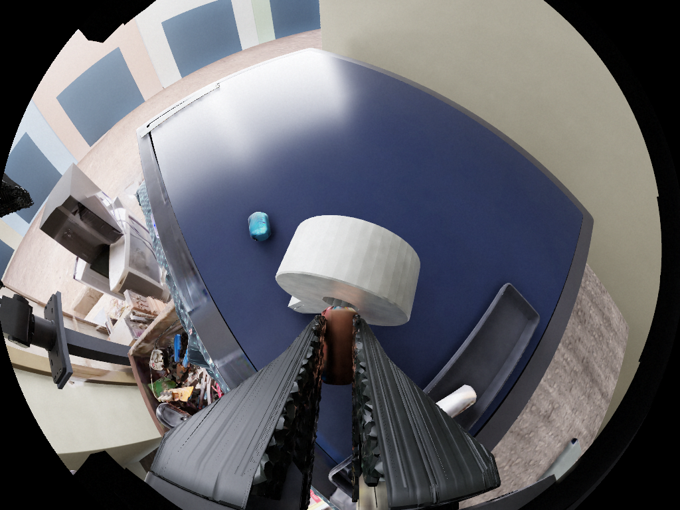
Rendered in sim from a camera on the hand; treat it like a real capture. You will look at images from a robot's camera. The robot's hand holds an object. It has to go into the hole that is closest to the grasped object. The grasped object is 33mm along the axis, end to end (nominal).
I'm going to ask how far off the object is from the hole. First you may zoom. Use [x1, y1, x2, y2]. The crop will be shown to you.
[260, 260, 410, 410]
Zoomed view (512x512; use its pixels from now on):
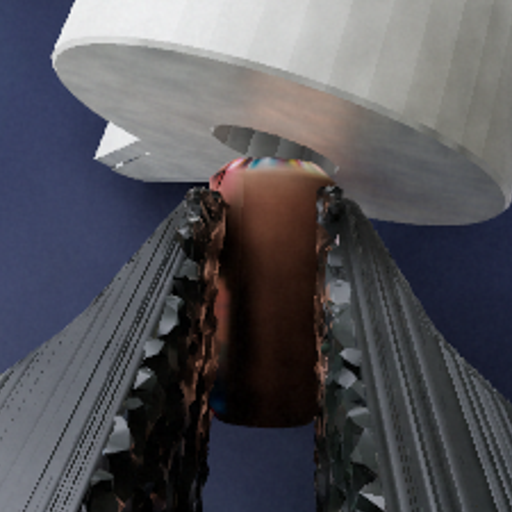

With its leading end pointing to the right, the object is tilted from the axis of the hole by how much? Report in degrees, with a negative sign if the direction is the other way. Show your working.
Leading end at (273, 164)
30 mm back along its center line: (263, 398)
If it were straight, that would be at (198, 387)
The difference has a component of 65.6 px to the right
At about 8.19 px/mm, that's 65.6 / 8.19 = 8.0 mm
Its back end leans asin(8.0 / 30) = 15° that way, so its leading end points to the left
So: -15
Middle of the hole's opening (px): (273, 151)
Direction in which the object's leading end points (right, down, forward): [0.04, -0.93, 0.37]
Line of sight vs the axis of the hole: 77°
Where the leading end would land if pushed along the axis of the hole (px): (278, 150)
